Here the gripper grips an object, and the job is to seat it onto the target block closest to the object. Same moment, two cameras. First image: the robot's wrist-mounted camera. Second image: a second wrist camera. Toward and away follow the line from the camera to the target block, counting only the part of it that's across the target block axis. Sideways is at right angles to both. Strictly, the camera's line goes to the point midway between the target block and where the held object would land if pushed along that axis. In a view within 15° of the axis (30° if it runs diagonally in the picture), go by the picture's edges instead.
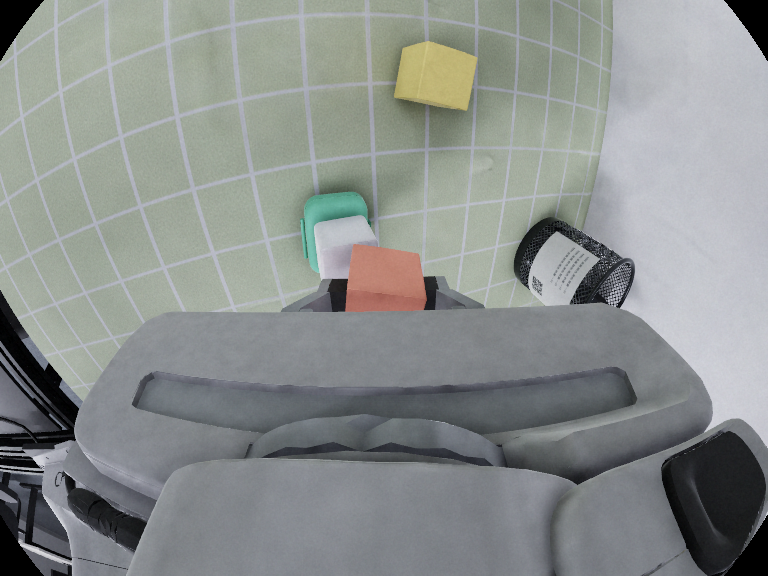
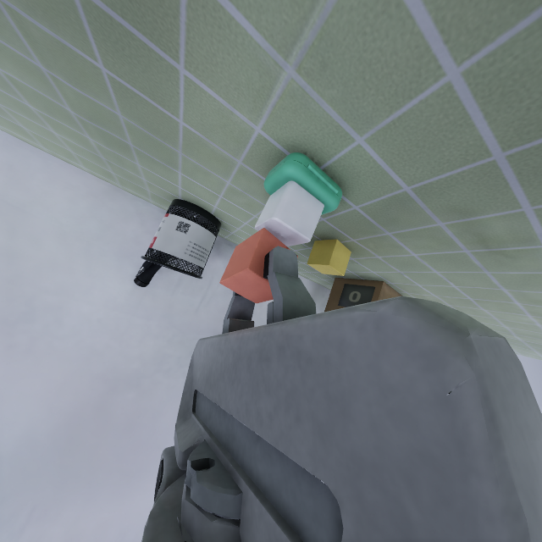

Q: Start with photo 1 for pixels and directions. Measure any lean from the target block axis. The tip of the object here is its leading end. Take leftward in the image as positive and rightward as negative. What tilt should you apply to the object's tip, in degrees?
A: 21°
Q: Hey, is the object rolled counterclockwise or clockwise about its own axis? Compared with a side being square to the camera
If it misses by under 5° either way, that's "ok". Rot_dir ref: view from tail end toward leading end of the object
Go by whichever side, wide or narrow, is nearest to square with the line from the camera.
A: Clockwise
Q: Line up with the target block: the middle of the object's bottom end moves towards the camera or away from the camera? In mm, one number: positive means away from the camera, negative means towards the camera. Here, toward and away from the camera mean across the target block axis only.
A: -6
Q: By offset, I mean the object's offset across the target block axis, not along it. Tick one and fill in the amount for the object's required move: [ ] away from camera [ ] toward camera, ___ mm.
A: Toward camera, 6 mm
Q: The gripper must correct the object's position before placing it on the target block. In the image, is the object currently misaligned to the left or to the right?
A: To the right
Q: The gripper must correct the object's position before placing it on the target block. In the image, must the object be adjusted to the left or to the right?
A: To the left
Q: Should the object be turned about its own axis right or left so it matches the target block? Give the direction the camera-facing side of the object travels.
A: Left
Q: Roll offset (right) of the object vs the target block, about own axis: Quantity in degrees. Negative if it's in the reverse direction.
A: 8
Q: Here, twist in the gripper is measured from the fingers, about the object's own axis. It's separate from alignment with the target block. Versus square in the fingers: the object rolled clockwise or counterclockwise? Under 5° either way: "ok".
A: Clockwise
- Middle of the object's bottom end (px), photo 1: (382, 274)
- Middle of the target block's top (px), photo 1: (350, 269)
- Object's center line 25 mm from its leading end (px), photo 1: (380, 307)
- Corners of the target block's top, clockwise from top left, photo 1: (318, 249), (378, 238), (379, 286), (325, 298)
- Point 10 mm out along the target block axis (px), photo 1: (355, 278)
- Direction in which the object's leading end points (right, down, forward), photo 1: [0.02, -0.66, 0.75]
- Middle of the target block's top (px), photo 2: (281, 235)
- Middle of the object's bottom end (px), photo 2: (266, 250)
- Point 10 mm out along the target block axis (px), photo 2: (276, 248)
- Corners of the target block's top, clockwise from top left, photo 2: (252, 228), (273, 217), (313, 242), (286, 247)
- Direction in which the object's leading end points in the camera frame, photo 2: [0.23, -0.83, 0.52]
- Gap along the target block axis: 11 mm
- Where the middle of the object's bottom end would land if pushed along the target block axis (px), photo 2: (271, 238)
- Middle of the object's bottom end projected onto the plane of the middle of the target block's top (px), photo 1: (375, 264)
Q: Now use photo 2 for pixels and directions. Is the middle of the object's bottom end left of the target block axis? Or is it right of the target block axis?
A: Left
